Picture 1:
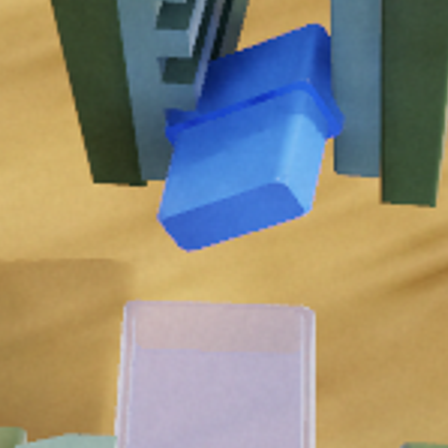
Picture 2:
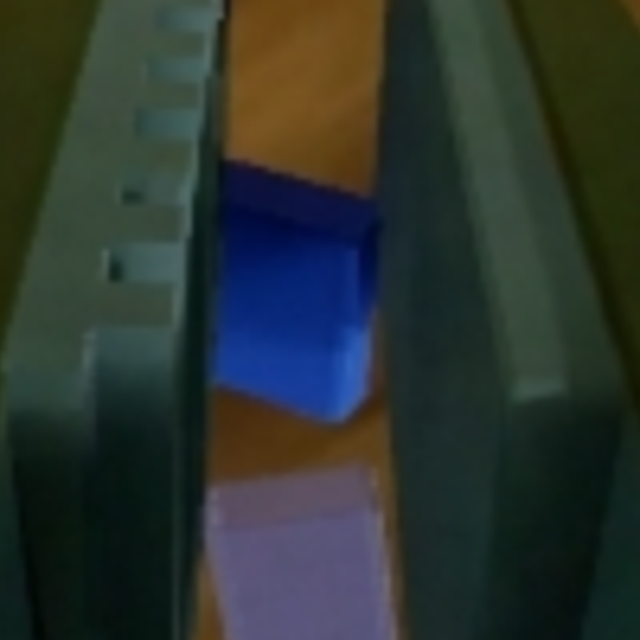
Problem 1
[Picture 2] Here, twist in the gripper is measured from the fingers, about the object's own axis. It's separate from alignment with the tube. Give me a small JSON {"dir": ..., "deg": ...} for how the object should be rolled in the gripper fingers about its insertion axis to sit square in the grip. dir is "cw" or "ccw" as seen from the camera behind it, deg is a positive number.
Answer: {"dir": "ccw", "deg": 27.9}
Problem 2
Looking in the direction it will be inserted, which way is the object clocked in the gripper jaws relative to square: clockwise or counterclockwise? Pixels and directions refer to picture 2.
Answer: Clockwise
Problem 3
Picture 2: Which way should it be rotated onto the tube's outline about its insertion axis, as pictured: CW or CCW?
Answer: CCW
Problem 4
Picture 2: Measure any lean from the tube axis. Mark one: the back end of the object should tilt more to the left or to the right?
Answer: left
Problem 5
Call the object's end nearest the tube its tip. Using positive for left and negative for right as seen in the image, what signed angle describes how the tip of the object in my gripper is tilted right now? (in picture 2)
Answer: 8.4°
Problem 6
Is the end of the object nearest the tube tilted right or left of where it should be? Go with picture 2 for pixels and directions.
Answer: left
